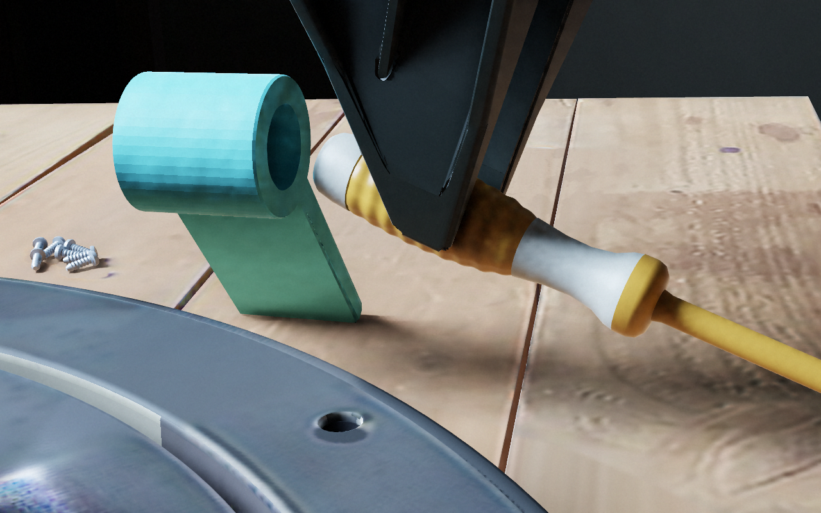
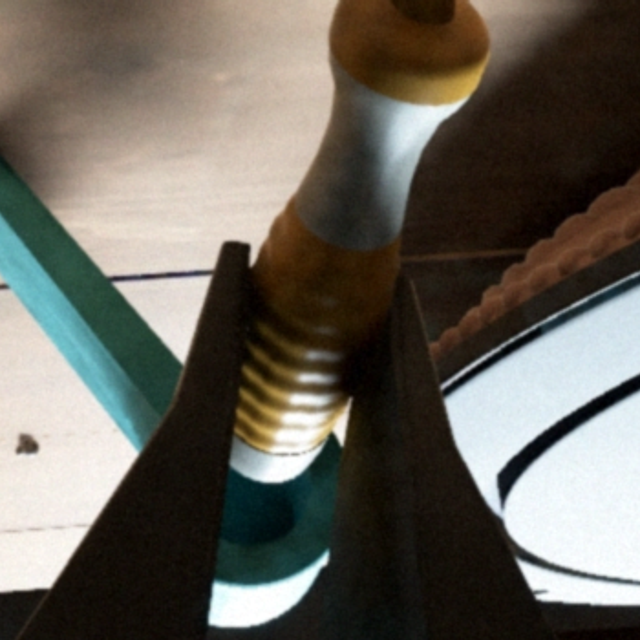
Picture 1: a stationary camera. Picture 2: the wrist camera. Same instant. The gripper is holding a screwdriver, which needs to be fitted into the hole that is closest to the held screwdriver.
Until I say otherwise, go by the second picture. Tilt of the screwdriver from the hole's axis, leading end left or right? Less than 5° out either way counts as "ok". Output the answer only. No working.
ok
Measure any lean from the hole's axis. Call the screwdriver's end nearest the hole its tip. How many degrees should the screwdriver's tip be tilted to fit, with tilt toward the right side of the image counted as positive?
2°
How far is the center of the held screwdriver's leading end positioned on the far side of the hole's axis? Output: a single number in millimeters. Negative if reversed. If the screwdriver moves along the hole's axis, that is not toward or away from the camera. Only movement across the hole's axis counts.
+2.3
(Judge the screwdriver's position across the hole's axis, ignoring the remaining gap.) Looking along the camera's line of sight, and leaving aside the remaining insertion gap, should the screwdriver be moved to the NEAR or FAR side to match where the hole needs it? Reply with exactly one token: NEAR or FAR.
NEAR
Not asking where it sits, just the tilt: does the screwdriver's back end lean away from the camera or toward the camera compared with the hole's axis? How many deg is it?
away, 20°
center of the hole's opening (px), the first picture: (284, 147)
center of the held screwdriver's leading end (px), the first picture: (324, 159)
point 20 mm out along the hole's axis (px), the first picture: (372, 150)
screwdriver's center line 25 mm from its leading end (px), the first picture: (426, 203)
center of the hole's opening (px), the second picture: (249, 483)
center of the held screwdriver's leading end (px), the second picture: (262, 451)
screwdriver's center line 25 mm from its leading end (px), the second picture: (302, 338)
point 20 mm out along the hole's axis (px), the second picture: (261, 442)
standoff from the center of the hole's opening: 9.6 mm
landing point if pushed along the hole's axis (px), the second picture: (256, 470)
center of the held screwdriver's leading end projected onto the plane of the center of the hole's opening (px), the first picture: (283, 157)
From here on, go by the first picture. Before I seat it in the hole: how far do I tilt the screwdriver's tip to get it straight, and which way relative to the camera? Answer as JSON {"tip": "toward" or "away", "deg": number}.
{"tip": "toward", "deg": 3}
